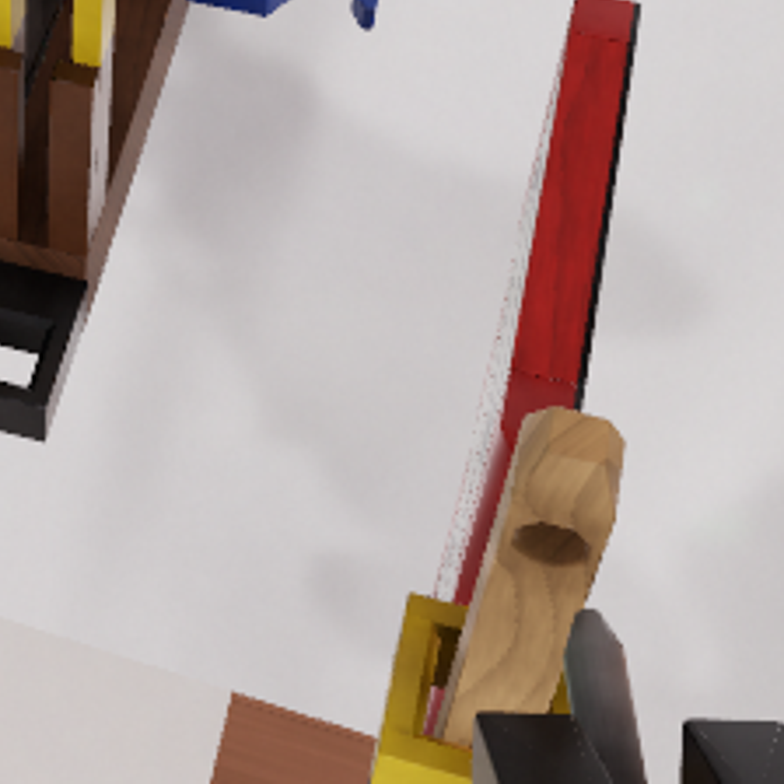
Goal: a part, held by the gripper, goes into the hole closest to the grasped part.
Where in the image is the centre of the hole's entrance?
(551, 545)

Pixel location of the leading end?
(586, 611)

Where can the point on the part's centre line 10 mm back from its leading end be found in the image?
(603, 718)

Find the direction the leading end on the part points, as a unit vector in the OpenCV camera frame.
[0.04, -0.70, 0.71]

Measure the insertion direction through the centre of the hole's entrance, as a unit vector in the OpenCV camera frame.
[0.29, -0.69, 0.67]

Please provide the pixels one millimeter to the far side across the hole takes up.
6.1

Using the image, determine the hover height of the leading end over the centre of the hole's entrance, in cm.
0.3

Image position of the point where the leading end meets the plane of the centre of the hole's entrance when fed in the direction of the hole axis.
(590, 579)

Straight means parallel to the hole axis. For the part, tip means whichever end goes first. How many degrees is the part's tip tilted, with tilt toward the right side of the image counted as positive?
-15°

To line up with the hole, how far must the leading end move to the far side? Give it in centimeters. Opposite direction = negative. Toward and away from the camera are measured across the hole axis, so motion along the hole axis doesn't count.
-0.4

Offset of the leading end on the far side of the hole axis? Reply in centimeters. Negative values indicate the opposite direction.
0.4
